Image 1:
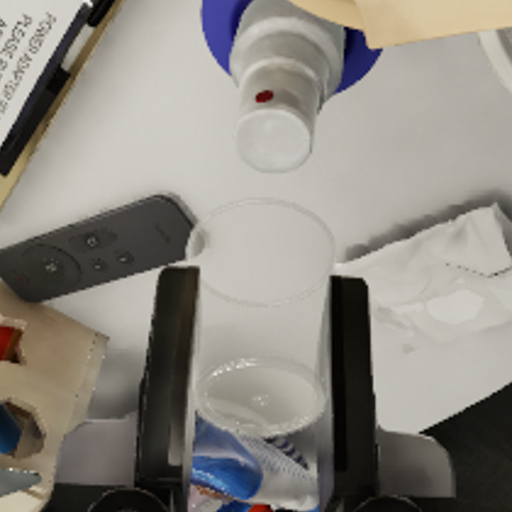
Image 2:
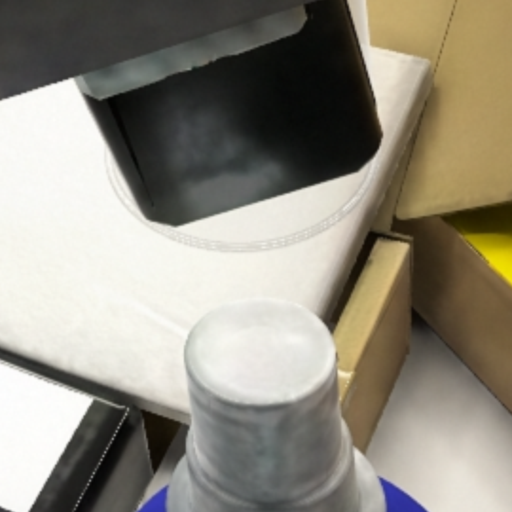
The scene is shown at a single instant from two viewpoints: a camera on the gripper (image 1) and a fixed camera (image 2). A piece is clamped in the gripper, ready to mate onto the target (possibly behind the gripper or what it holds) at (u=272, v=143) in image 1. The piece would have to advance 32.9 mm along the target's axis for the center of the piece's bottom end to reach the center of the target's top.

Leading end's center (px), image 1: (261, 254)
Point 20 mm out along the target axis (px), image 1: (261, 205)
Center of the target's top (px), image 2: (258, 348)

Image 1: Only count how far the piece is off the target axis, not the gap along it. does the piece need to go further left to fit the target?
yes
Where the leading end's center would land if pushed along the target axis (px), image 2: (258, 359)

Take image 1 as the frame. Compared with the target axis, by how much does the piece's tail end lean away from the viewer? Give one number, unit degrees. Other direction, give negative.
-2

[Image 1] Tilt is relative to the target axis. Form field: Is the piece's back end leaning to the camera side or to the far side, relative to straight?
The back end leans 2° to the camera side.
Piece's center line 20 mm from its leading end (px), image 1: (261, 338)
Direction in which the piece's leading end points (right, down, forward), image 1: [-0.01, -0.64, 0.77]
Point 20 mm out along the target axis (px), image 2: (247, 227)
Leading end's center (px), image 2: (239, 149)

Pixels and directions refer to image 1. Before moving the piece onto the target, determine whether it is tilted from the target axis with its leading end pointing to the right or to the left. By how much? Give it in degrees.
6 deg left

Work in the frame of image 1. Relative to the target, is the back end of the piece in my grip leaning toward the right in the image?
Yes
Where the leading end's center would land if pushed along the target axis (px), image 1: (279, 145)
